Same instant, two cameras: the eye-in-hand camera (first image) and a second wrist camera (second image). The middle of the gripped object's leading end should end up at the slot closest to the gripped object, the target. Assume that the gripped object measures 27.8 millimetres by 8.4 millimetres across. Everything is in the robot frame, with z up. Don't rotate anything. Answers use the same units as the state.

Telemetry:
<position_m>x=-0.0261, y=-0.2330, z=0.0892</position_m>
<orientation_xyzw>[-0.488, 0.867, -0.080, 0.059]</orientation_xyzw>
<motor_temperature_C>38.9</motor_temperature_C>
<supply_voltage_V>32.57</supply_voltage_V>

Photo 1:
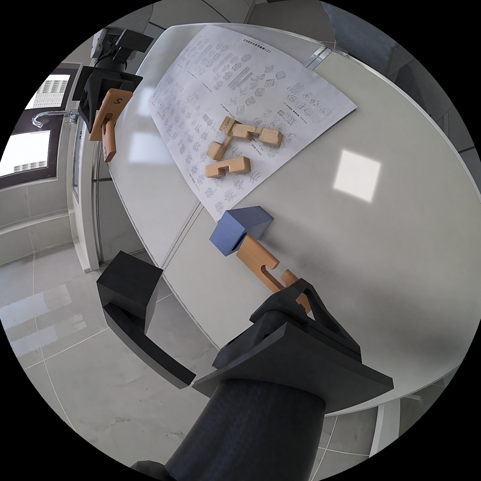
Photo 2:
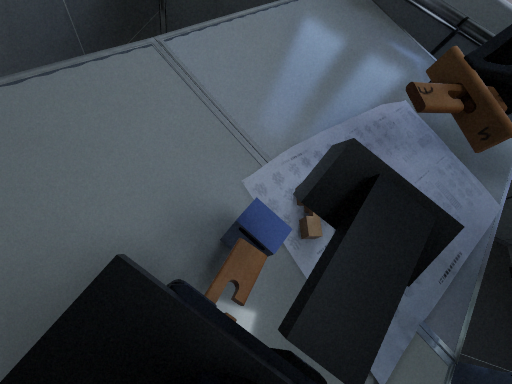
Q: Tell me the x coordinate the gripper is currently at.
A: -0.0261 m
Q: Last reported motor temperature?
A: 38.9 C
